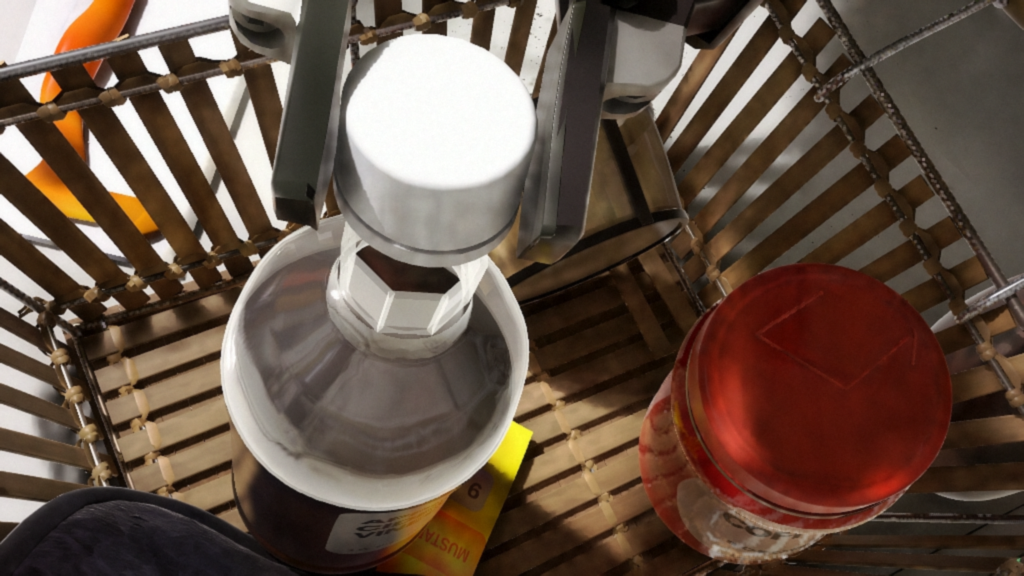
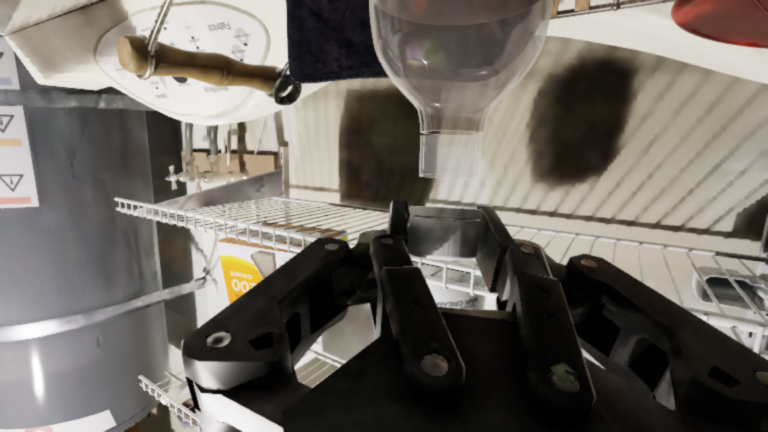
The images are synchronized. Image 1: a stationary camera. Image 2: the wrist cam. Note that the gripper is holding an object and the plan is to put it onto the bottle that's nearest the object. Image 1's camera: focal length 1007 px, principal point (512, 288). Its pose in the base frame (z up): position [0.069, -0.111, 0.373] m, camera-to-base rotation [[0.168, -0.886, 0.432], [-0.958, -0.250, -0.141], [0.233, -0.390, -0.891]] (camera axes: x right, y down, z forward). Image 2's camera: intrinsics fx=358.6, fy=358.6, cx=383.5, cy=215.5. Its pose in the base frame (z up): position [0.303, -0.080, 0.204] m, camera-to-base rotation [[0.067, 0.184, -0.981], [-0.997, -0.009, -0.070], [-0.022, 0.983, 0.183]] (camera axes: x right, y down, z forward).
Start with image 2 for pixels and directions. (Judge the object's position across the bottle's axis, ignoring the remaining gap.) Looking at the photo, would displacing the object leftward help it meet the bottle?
No
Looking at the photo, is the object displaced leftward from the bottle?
Yes
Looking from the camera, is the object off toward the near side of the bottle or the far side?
Near side
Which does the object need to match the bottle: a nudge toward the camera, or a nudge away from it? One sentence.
It needs a nudge away from the camera.
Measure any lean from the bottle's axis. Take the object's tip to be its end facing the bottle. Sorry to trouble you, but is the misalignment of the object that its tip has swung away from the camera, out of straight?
Yes
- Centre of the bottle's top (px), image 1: (419, 235)
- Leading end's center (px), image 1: (426, 187)
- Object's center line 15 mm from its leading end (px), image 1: (441, 128)
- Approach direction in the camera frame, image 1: [-0.23, 0.39, 0.89]
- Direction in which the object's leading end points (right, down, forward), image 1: [-0.22, 0.52, 0.82]
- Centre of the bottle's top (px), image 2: (448, 176)
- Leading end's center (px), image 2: (445, 207)
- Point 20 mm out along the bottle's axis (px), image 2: (446, 222)
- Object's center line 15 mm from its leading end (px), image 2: (443, 242)
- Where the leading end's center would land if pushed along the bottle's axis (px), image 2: (446, 176)
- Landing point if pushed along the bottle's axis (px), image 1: (414, 222)
